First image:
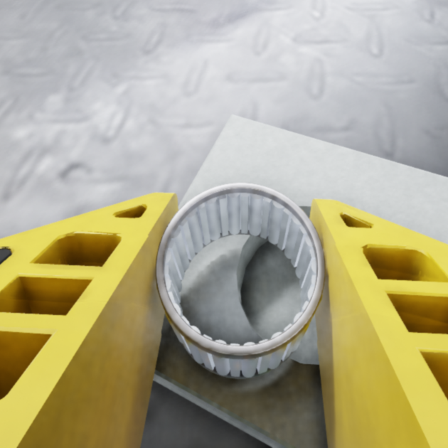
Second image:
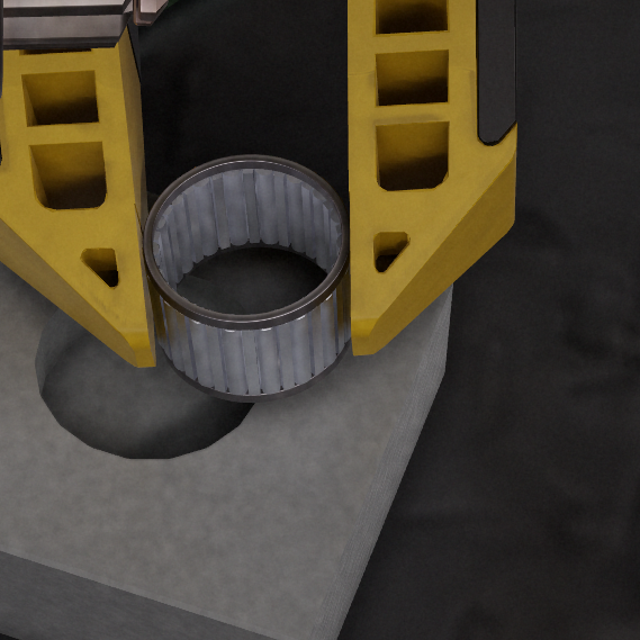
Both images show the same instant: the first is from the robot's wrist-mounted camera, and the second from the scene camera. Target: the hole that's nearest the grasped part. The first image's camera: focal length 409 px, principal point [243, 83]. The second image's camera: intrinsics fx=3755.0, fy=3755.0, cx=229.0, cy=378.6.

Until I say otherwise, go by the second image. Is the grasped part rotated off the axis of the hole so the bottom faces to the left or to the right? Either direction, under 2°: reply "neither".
Right
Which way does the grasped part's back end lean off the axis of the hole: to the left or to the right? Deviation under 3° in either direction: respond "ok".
Left
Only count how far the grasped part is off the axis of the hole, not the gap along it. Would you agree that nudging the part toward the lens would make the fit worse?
No
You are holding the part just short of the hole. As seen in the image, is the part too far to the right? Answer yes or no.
Yes
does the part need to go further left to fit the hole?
yes
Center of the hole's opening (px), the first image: [311, 275]
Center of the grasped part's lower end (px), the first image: [240, 295]
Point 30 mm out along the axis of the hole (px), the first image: [319, 216]
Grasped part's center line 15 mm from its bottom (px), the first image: [240, 271]
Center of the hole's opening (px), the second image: [150, 362]
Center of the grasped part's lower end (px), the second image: [255, 320]
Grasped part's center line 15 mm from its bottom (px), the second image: [249, 265]
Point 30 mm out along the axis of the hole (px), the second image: [147, 250]
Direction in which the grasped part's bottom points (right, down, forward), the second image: [0.07, 0.56, 0.83]
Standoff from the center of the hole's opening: 2.9 mm
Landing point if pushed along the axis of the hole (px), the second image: [255, 331]
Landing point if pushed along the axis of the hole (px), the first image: [241, 299]
